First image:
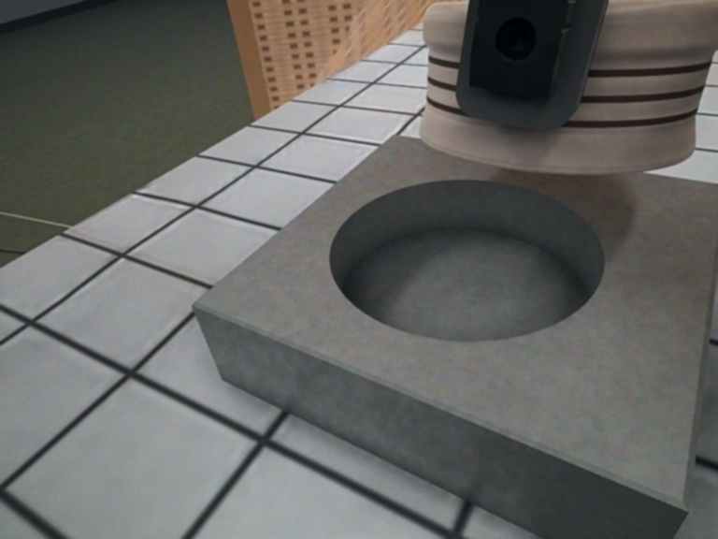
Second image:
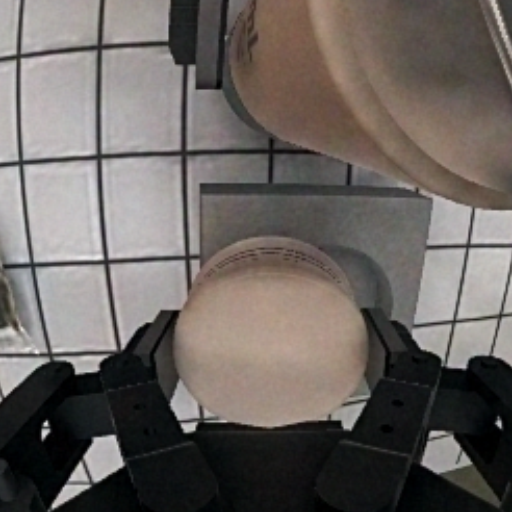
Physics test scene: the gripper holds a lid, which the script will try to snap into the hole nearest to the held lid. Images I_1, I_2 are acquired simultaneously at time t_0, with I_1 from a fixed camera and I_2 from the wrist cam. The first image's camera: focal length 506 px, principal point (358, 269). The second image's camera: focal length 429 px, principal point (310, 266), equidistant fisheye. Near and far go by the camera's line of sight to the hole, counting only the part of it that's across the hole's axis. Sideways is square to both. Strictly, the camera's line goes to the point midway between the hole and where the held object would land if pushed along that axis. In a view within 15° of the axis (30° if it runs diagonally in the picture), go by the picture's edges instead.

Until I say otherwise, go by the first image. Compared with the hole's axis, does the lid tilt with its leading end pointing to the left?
Yes

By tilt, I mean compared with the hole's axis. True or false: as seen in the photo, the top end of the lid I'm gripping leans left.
False

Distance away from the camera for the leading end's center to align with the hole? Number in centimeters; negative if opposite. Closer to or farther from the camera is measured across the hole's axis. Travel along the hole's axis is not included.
-2.43

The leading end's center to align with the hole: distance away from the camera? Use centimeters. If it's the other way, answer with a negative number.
-2.43

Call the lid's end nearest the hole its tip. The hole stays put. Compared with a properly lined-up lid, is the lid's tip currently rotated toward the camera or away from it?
The tip is rotated 11.1° toward the camera.

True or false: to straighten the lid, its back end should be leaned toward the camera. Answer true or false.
true
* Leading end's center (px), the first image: (546, 136)
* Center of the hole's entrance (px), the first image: (460, 244)
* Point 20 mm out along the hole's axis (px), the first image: (462, 172)
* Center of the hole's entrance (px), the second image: (325, 316)
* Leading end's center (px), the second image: (270, 316)
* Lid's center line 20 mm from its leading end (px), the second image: (270, 344)
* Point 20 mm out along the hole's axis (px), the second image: (340, 338)
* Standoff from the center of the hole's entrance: 1.80 cm
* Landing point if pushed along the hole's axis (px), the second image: (262, 297)
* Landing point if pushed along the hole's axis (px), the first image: (538, 197)
